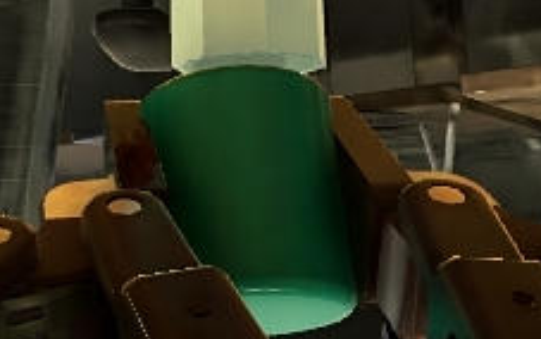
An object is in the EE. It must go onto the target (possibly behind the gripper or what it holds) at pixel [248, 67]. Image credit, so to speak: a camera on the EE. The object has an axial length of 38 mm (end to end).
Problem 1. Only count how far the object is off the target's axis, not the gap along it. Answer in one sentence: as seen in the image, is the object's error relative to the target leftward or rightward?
Its error is leftward.
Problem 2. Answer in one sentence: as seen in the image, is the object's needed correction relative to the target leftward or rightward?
Its needed correction is rightward.
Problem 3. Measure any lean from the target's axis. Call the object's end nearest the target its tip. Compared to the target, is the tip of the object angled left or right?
Left.
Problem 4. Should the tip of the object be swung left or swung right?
It should be swung right.
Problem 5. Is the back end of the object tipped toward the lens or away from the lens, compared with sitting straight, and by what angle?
Toward the lens, 17°
